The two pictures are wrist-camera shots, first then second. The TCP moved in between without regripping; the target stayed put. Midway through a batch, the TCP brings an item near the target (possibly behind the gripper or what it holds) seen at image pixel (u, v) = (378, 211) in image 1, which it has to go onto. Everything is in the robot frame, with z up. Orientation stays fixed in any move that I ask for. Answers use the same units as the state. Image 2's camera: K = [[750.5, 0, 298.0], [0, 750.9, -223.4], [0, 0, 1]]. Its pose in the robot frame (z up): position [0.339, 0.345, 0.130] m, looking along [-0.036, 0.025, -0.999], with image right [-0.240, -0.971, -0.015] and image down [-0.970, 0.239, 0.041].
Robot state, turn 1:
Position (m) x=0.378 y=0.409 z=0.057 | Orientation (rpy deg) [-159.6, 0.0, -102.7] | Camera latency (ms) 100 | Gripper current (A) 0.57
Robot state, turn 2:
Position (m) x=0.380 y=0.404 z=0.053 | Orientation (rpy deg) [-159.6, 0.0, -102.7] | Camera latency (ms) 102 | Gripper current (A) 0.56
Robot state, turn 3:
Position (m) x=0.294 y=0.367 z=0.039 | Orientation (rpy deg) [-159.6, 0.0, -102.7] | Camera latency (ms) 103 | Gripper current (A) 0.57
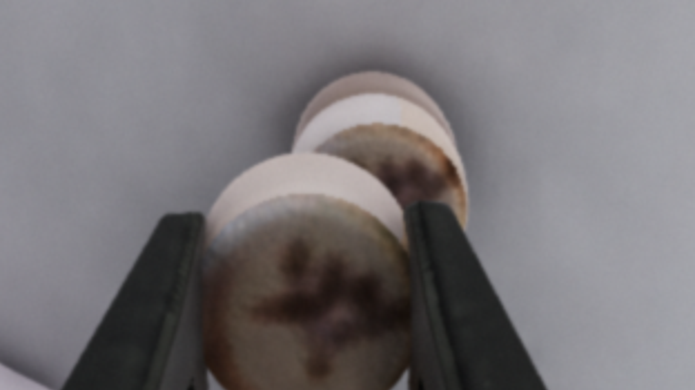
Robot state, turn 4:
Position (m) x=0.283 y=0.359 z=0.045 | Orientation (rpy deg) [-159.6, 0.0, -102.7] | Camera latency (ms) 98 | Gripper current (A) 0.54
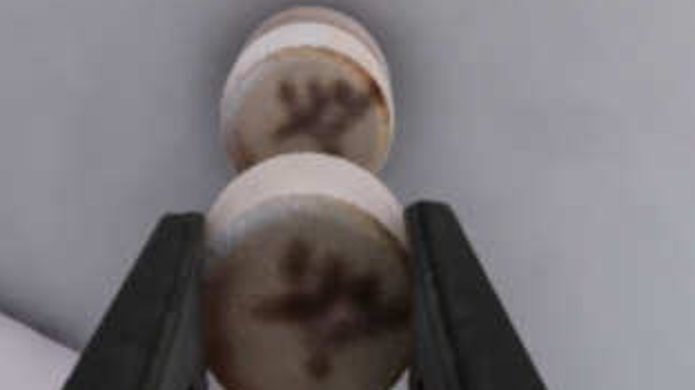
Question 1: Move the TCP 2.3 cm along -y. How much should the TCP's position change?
x=0.000 y=-0.023 z=0.000
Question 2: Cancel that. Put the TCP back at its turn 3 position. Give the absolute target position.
x=0.294 y=0.367 z=0.039
